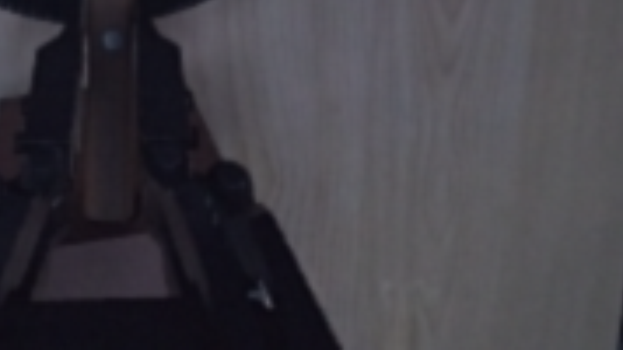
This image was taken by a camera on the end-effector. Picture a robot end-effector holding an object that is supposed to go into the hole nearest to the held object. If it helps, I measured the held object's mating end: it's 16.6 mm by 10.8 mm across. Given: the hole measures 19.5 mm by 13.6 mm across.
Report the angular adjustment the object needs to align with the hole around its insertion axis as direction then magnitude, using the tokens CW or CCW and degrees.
CCW 12.9
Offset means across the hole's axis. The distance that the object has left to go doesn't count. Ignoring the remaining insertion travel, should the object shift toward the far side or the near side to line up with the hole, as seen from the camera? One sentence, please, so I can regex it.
It should shift toward the far side.
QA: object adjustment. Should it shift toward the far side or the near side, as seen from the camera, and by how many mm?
Far side, 2.9 mm
